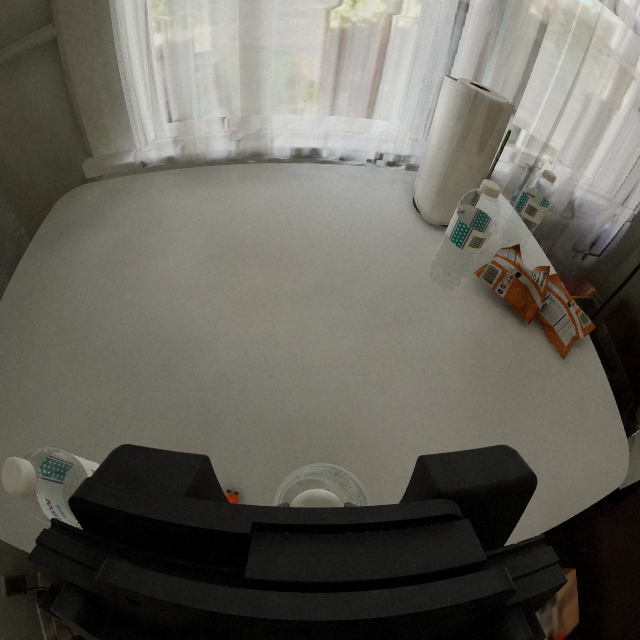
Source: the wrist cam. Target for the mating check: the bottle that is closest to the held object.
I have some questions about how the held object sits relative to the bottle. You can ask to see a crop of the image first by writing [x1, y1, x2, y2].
[240, 470, 350, 580]
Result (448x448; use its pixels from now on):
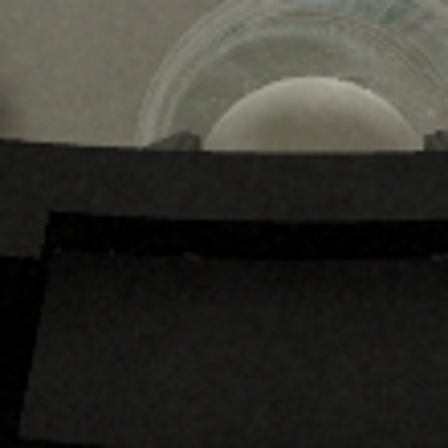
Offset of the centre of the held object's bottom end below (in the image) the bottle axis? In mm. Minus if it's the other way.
2.9
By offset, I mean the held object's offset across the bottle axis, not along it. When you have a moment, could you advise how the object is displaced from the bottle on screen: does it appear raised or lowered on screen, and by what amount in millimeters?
Lowered, 2.9 mm
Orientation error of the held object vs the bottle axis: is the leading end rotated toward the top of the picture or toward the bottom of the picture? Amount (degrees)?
Hard to tell from this view: probably between 27° up and 11° down. I'd look again from closer, or from another side.
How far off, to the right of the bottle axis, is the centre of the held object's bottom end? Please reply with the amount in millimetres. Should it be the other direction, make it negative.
-7.0
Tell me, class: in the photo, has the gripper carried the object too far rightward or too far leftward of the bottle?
It has carried it too far leftward.
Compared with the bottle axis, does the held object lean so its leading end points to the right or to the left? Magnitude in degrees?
Unclear from this view: somewhere between 20° left and 18° right. A closer look or another angle would help.
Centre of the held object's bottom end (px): (312, 184)
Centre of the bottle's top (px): (365, 161)
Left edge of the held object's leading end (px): (197, 181)
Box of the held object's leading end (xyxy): [197, 76, 428, 290]
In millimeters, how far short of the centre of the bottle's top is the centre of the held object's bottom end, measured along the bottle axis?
Hard to tell from nearly end-on: about 0 to 12 mm. A look from the side would help.
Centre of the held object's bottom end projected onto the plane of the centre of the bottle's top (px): (310, 183)
